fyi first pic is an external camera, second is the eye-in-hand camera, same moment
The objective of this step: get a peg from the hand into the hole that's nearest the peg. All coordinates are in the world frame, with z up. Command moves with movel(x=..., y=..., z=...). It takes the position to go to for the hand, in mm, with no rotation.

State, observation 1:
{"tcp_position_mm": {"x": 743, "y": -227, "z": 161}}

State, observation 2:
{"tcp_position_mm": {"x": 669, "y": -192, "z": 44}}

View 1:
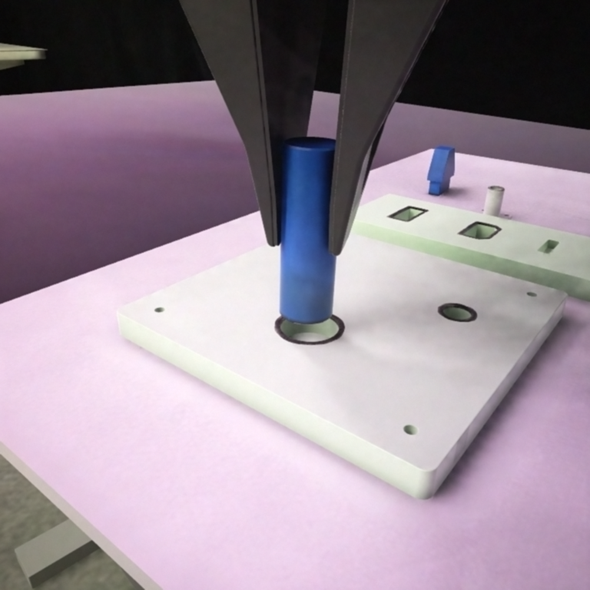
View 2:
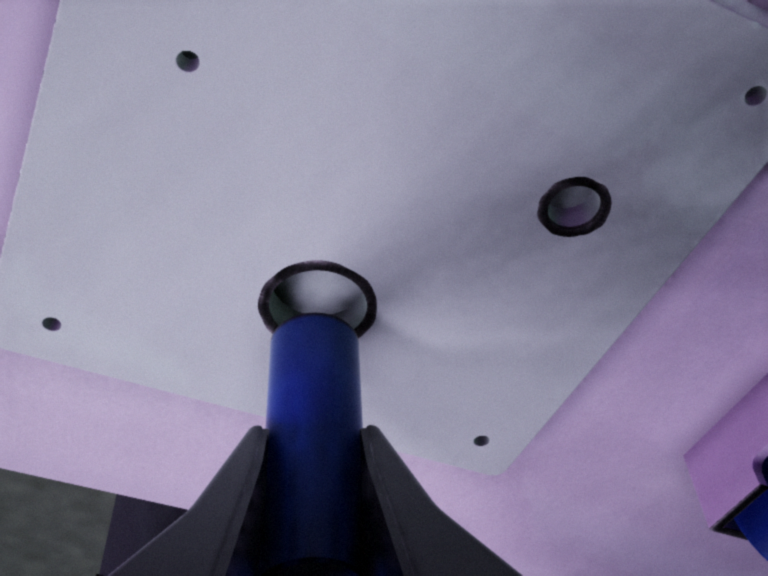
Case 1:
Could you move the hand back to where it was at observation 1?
movel(x=743, y=-227, z=161)

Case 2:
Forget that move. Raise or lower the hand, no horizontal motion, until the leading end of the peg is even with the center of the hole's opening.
movel(x=669, y=-192, z=38)

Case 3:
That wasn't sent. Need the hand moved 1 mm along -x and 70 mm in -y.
movel(x=668, y=-262, z=44)
